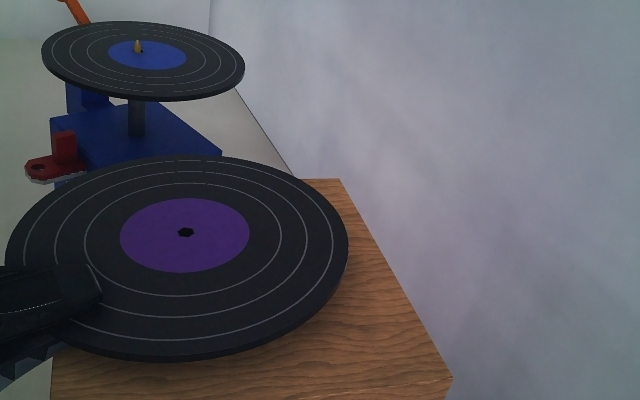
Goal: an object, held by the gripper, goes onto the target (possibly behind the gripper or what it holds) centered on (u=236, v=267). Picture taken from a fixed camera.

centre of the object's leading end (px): (186, 239)
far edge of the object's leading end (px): (198, 160)
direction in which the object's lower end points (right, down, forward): [-0.08, 0.84, 0.53]
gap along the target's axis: 9.7 mm
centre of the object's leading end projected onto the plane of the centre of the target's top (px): (185, 255)
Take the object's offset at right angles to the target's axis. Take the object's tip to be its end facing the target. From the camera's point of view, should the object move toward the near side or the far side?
Toward the near side.
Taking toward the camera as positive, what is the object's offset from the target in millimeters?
-5.8 mm
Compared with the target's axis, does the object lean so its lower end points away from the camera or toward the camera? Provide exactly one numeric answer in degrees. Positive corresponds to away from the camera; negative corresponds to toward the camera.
-1
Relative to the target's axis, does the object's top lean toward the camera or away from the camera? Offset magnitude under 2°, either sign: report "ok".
ok
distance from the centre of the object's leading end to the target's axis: 25.0 mm
